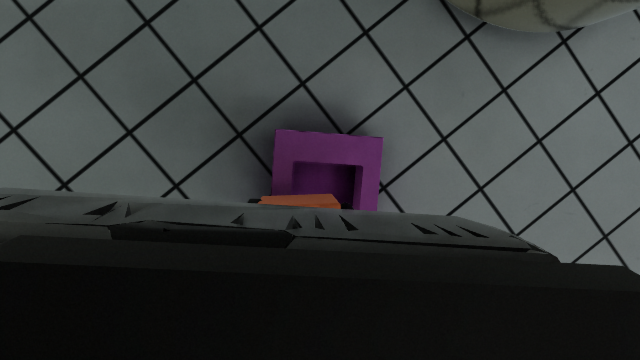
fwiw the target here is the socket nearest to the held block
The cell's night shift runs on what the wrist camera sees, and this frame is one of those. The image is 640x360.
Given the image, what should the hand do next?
Twist the held block 6° clockwise, as seen from its rear end. Shift the held block 14.7 mm right and 13.6 mm toward the top of the picture. Then push it straight in.
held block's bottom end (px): x=298, y=228
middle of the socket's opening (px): x=325, y=197
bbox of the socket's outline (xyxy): [288, 160, 363, 232]
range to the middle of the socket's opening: 20.3 cm
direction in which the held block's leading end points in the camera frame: [-0.07, -0.09, 0.99]
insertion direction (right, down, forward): [-0.09, -0.11, 0.99]
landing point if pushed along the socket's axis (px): x=297, y=224
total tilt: 2°
